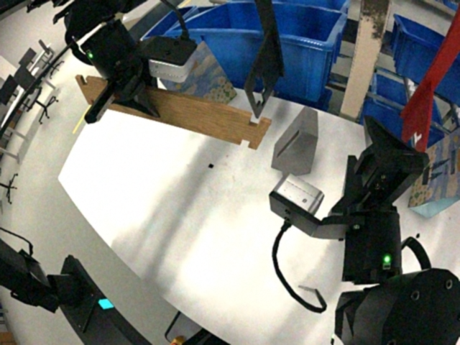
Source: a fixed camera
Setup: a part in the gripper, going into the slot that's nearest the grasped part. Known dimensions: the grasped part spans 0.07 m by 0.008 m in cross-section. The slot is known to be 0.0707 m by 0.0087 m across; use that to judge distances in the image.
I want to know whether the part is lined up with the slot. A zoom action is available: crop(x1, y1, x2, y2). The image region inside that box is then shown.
crop(80, 60, 320, 300)
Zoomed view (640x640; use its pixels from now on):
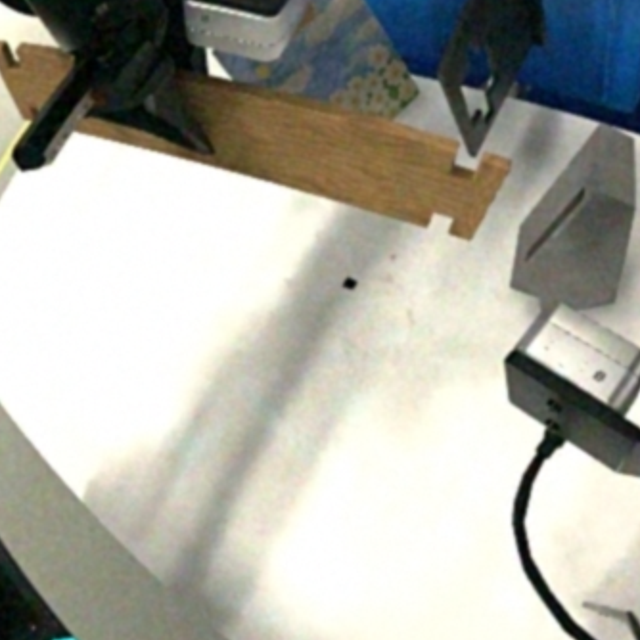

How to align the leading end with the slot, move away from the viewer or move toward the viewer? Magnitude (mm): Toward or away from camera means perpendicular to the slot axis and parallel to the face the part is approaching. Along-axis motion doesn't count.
Unclear from this view: probably between 1.0 mm toward and 13.0 mm away. I'd look again from closer, or from another side.

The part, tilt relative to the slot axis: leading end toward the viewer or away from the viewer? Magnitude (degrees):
Toward, 3°

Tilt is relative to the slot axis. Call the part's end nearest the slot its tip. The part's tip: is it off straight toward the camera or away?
Toward, by 3°.

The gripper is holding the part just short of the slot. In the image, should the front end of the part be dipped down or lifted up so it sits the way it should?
down

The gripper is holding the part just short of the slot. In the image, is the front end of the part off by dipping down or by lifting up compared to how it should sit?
up

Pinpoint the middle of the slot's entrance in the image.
[552, 227]

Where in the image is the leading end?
[489, 204]

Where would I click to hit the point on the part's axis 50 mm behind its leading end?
[398, 175]

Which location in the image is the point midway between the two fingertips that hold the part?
[210, 147]

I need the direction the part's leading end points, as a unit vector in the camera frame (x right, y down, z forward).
[0.96, 0.29, 0.04]

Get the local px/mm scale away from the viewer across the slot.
0.6

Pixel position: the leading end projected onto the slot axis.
[489, 203]

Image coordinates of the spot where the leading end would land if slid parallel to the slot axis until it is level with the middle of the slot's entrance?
[553, 228]
